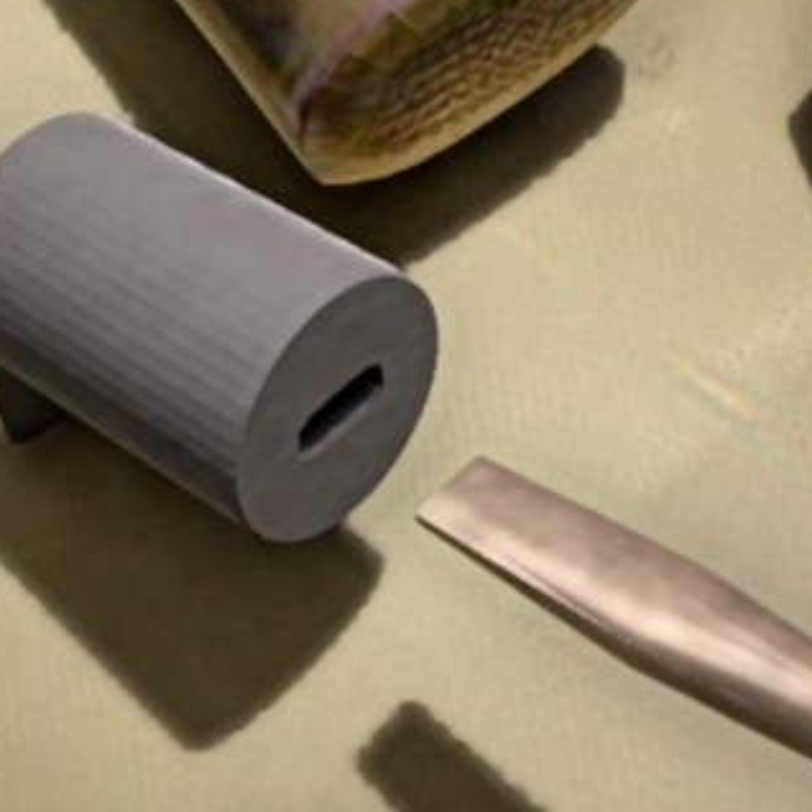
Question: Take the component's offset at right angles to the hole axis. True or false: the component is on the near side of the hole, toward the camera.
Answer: False
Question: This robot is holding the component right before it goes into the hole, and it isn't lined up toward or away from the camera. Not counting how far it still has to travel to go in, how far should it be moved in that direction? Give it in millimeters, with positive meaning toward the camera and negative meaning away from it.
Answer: +2 mm
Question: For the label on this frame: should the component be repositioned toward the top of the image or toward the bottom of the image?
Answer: Top
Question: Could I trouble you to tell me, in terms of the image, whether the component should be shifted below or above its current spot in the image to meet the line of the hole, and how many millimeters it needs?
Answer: Above, 1 mm
